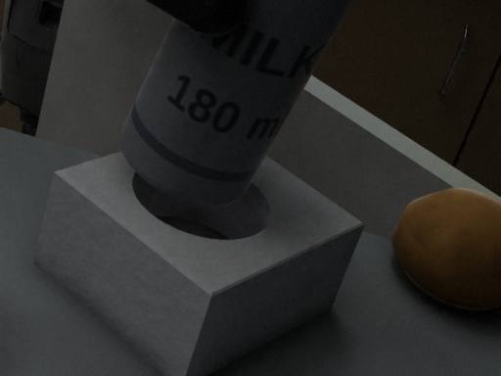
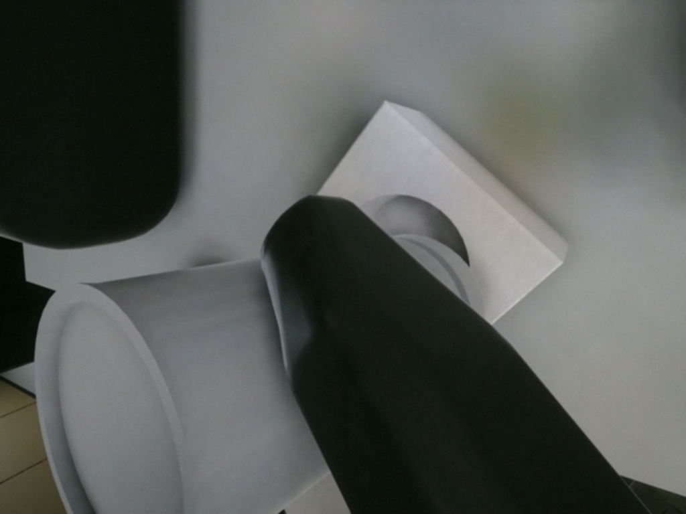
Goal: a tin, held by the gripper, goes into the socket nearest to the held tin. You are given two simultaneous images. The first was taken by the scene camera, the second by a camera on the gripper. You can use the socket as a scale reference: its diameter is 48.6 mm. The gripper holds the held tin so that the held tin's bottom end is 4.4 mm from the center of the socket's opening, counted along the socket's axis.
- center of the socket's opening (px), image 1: (202, 196)
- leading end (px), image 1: (183, 162)
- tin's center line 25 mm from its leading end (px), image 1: (212, 105)
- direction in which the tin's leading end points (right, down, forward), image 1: [-0.42, 0.75, 0.51]
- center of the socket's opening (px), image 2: (396, 267)
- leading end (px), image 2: (415, 307)
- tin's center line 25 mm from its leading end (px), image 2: (372, 325)
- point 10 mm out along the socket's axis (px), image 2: (384, 273)
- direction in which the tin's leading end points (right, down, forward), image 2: [0.61, -0.12, 0.79]
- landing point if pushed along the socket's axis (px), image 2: (420, 303)
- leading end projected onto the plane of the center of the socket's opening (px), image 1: (180, 173)
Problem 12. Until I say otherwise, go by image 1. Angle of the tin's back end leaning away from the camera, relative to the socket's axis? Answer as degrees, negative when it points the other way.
-1
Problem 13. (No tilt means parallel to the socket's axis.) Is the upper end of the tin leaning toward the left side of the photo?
No
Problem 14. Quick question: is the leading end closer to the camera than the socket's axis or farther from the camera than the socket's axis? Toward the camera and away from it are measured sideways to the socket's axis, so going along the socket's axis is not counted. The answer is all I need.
farther
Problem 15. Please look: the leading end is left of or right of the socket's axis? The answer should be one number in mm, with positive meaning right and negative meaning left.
-9.7
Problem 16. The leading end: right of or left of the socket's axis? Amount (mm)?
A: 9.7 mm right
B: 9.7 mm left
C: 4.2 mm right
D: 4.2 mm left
B
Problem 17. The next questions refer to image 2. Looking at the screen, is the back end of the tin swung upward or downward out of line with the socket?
upward
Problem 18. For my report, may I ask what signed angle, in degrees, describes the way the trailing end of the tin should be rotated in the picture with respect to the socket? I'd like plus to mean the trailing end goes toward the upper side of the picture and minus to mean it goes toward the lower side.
-2°
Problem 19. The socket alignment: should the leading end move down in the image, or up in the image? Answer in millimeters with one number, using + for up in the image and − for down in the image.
+11.5
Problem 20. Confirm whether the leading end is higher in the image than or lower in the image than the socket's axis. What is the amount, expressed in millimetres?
11.5 mm lower
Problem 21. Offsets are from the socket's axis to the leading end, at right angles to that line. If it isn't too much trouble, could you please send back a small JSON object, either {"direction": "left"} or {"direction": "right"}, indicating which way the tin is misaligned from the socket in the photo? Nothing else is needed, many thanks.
{"direction": "right"}
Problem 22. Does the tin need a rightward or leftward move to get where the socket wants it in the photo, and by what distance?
Leftward, 8.6 mm
